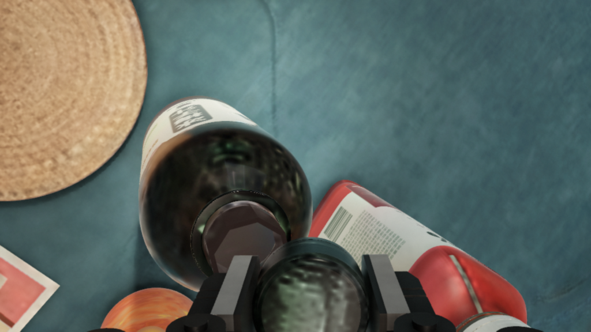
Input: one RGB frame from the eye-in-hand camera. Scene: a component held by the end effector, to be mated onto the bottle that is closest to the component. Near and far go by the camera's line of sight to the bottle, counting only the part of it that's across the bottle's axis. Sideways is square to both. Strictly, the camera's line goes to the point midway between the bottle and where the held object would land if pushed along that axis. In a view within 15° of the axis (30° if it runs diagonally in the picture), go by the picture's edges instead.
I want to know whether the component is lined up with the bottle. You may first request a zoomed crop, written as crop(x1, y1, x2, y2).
crop(150, 62, 420, 332)
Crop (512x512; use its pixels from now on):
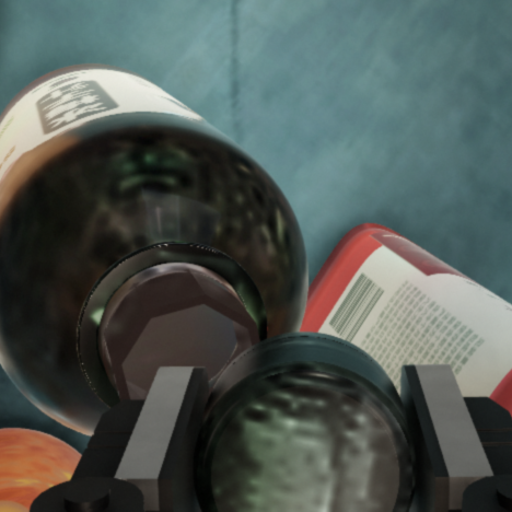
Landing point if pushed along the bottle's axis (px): (284, 400)
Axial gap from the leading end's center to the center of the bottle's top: 11.2 mm
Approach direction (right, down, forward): [-0.25, -0.19, 0.95]
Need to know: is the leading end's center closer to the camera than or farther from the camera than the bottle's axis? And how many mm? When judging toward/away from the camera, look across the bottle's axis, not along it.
12.2 mm farther
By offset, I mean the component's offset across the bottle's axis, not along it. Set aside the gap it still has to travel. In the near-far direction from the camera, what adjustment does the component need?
Move it nearer the camera.
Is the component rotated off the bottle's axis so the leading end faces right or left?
Right
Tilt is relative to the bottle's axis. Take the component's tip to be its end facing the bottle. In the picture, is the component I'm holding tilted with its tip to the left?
No
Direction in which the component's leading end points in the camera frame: [0.02, -0.11, 0.99]
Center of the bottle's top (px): (191, 371)
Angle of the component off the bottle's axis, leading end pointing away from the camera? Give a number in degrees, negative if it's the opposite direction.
12
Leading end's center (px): (304, 429)
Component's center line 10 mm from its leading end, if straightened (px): (324, 458)
